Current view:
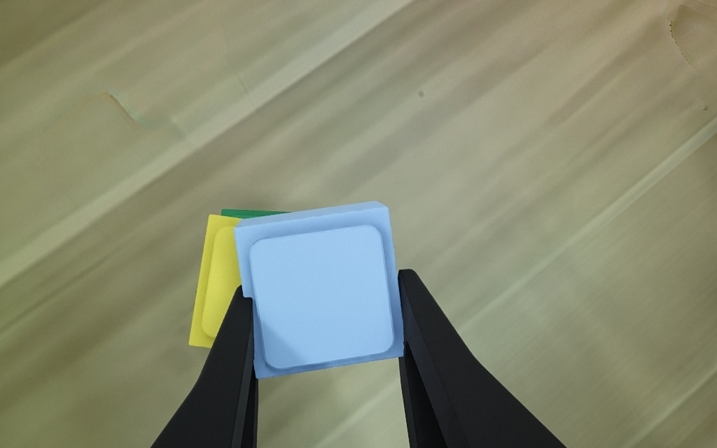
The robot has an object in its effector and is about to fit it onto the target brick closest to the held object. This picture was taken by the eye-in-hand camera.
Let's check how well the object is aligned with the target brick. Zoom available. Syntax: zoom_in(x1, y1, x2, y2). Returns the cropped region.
zoom_in(90, 48, 490, 448)
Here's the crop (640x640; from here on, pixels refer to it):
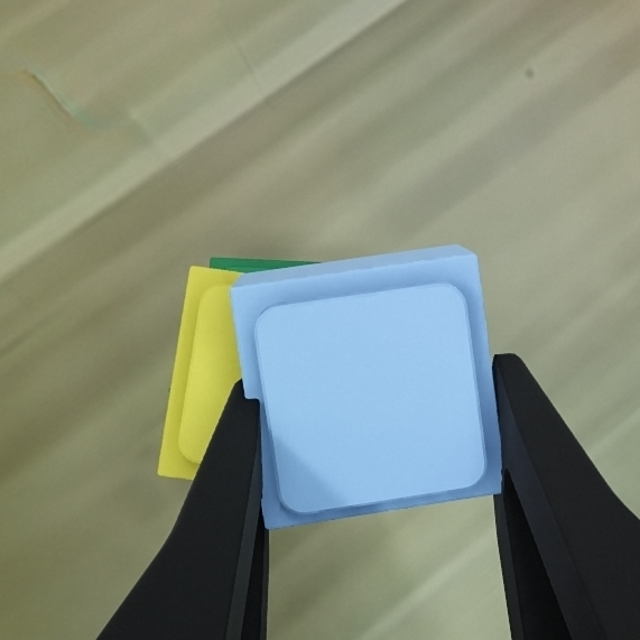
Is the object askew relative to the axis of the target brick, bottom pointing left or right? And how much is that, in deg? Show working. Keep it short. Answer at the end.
Bottom at [364, 367]
20 mm back along its center line: [371, 393]
If it were straight, that would be at [378, 359]
The difference has a component of 6.5 px left
At about 7.82 px/mm, that's 6.5 / 7.82 = 0.8 mm
Its top leans asin(0.8 / 20) = 2° that way, so its bottom points right
So: Right, 2°
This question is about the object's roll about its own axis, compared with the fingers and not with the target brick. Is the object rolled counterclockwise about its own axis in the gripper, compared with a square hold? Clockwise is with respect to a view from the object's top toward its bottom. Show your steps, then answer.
Across its bottom, its midline runs from [255, 383] to [473, 351]
Square in the fingers, that would run from [253, 371] to [474, 362]
So it's rolled about 6° counterclockwise
So: Yes
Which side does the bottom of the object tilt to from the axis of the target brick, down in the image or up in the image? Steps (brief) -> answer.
Bottom at [364, 367]
20 mm back along its center line: [371, 393]
If it were straight, that would be at [378, 359]
The difference has a component of 34.2 px down in the image
At about 7.87 px/mm, that's 34.2 / 7.87 = 4.3 mm
Its top leans asin(4.3 / 20) = 12° that way, so its bottom points up in the image
So: Up
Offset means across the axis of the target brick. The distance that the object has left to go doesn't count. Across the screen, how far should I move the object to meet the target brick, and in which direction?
12.1 mm to the left
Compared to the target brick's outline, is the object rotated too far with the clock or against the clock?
against
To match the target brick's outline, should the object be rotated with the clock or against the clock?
with
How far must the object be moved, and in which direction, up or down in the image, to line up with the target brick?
1.9 mm down
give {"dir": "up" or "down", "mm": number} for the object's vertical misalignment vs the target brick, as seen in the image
{"dir": "up", "mm": 1.9}
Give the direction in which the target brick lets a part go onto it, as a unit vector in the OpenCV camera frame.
[-0.14, 0.12, 0.98]
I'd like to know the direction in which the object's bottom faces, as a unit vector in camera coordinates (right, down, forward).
[-0.10, -0.10, 0.99]
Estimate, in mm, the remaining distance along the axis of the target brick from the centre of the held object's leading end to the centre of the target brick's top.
Unclear from nearly end-on: probably 0 to 16 mm. A side view would help.
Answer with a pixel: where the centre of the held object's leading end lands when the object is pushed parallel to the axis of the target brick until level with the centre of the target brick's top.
[361, 368]
